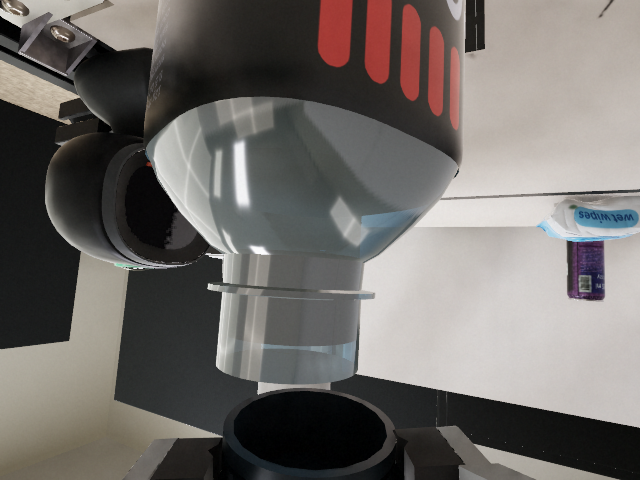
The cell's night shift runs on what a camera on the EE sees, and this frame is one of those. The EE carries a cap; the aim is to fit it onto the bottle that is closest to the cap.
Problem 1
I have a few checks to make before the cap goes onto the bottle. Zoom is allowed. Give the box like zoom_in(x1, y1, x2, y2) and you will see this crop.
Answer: zoom_in(170, 180, 470, 480)
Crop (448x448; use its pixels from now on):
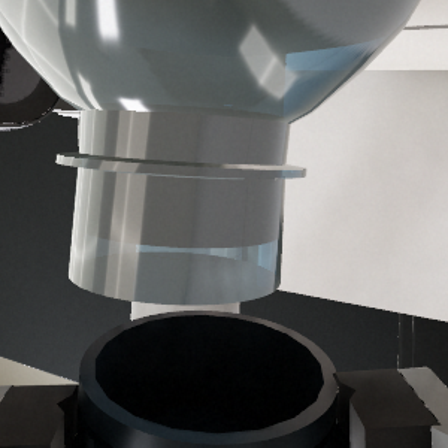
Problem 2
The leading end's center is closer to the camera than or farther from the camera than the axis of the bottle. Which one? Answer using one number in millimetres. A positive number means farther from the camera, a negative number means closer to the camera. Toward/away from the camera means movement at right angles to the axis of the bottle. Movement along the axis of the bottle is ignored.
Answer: 0
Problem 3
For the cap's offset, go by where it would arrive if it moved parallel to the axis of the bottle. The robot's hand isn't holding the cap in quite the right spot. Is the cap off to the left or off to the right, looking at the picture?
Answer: It's off to the right.
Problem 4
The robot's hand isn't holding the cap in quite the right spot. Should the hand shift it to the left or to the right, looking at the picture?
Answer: It should shift it to the left.
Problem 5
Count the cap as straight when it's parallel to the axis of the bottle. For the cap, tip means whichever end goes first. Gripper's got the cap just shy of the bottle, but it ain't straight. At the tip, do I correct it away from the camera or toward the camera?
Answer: Away
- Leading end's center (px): (209, 361)
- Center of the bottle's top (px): (176, 273)
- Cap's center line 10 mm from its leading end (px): (206, 425)
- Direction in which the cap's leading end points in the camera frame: [0.06, -1.00, 0.00]
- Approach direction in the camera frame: [0.06, -0.99, 0.10]
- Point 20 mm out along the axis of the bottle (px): (166, 408)
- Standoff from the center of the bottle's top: 13 mm
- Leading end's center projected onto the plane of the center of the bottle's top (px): (215, 275)
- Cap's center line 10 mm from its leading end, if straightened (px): (205, 429)
